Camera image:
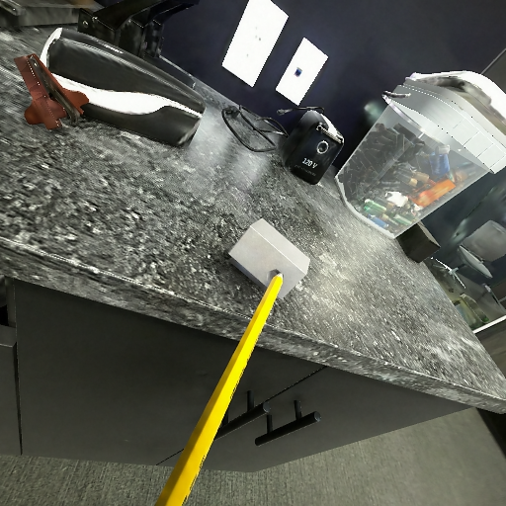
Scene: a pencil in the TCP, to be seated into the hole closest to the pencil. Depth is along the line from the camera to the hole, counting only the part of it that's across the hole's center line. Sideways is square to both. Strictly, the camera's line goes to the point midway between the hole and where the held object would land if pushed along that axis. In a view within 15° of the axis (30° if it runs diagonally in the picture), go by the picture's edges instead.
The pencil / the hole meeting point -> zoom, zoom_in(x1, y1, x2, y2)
zoom_in(220, 230, 320, 330)
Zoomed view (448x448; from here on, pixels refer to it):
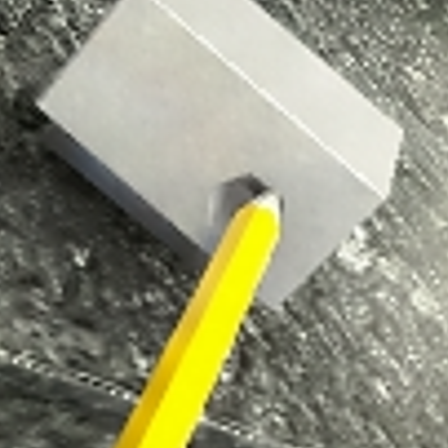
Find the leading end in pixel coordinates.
(273, 192)
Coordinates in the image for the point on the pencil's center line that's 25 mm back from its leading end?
(233, 275)
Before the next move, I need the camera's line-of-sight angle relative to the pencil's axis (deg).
32
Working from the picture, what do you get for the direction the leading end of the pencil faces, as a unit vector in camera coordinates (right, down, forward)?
[0.32, -0.41, 0.85]
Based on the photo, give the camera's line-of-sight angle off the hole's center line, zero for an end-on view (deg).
24
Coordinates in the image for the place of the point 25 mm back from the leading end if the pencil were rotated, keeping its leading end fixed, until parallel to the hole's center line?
(242, 253)
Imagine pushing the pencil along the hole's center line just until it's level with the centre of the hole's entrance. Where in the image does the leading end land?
(275, 188)
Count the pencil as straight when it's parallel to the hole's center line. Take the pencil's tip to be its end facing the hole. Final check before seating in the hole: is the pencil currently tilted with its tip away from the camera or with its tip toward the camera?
It is tilted with its tip 9° toward the camera.
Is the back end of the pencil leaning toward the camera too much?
No
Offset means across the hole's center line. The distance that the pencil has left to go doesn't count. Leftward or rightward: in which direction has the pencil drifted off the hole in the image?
Rightward
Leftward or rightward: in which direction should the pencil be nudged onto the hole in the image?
Leftward
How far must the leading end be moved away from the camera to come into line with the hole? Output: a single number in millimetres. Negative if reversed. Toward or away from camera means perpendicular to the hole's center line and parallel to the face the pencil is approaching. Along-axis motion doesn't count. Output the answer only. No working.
+6
